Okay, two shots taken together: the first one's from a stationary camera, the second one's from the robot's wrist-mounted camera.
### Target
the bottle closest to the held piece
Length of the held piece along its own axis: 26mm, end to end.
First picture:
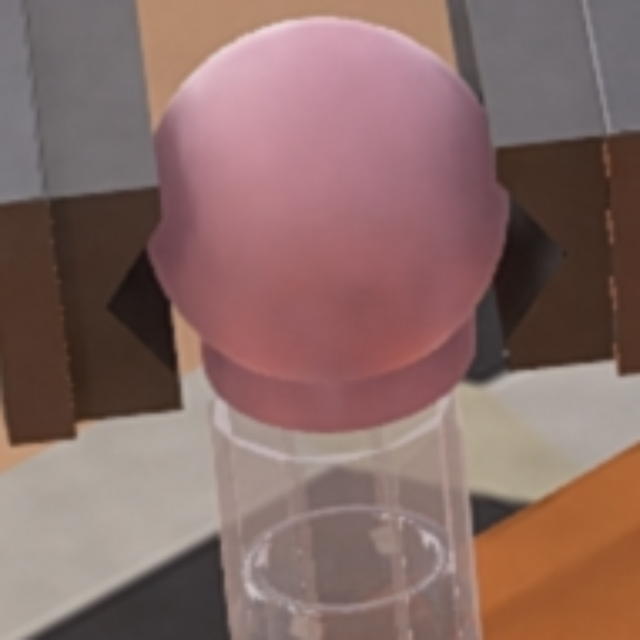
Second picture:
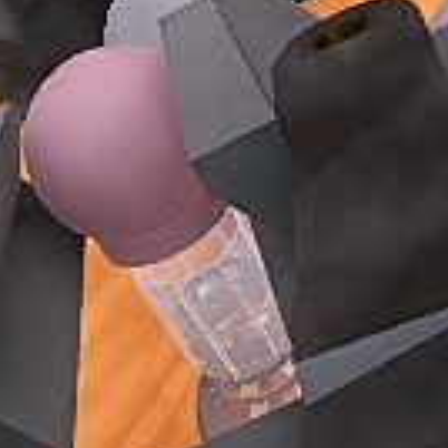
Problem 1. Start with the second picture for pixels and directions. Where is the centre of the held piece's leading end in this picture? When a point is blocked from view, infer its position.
x=167, y=220
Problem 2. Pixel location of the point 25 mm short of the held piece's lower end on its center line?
x=75, y=67
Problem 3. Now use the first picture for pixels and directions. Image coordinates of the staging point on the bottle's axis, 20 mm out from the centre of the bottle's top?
x=309, y=151
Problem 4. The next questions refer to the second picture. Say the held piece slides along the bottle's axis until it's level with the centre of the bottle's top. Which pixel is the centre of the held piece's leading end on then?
x=180, y=240
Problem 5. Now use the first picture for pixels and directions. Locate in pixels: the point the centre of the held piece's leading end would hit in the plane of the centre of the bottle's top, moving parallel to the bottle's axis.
x=344, y=400
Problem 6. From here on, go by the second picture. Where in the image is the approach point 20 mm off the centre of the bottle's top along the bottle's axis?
x=116, y=131
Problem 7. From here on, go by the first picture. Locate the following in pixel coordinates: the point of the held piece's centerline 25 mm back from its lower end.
x=311, y=60
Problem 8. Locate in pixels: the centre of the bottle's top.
x=333, y=402
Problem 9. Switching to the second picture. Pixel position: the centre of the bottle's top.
x=185, y=237
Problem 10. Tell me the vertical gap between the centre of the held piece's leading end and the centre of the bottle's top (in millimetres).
4.0 mm
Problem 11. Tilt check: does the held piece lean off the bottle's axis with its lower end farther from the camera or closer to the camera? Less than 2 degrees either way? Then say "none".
Closer
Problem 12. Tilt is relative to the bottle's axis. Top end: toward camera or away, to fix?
toward
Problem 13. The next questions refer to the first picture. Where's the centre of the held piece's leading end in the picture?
x=339, y=351
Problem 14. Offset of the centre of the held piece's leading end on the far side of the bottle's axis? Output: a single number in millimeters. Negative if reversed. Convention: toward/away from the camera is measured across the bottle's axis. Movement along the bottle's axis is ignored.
0.1
